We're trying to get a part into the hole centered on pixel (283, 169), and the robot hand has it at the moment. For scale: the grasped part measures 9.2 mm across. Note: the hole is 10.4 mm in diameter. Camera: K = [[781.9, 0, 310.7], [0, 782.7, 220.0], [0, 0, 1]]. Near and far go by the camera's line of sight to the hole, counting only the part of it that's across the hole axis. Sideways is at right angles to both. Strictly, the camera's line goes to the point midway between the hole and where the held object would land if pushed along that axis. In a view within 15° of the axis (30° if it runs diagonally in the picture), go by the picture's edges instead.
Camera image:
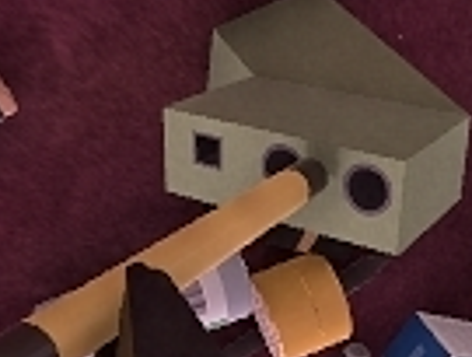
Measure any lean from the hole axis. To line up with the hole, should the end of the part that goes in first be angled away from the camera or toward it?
toward
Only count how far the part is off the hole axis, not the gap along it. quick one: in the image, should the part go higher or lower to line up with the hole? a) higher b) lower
a
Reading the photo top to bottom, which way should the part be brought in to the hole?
Toward the top
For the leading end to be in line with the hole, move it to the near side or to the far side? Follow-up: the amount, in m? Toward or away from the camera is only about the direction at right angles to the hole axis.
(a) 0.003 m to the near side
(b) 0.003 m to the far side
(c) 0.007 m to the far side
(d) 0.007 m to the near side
c
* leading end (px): (312, 175)
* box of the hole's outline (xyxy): [265, 148, 301, 189]
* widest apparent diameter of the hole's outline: 42 px
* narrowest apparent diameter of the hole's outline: 34 px
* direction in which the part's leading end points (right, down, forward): [0.41, -0.31, 0.86]
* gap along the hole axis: 0.001 m
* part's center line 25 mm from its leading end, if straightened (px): (254, 209)
